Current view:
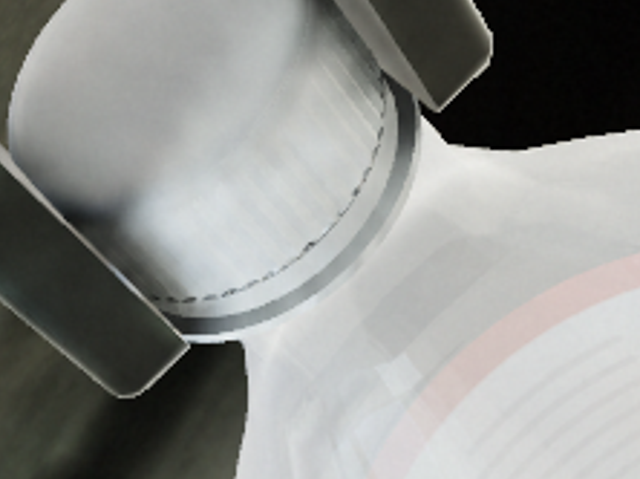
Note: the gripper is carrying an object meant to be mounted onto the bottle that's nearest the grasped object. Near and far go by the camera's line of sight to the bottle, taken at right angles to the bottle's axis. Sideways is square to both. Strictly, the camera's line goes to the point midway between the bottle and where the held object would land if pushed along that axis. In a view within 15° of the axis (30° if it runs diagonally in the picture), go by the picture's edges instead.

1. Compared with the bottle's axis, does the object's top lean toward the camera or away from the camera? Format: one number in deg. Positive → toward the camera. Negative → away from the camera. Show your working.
If it were straight, the object would be seen about 53° from end-on
It's seen about 46° from end-on
Its top leans 53 - 46 = 7° toward the camera, so its lower end points away from the camera
Final answer: 7
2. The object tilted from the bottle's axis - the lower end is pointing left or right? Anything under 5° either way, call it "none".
none
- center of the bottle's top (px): (355, 257)
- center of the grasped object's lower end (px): (258, 188)
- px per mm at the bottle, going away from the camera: 8.1
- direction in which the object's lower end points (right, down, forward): [0.53, 0.43, 0.73]
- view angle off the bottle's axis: 50°
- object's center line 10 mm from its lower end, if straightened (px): (182, 110)
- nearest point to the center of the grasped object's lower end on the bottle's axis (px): (271, 171)
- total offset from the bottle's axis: 1.6 mm
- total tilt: 7°
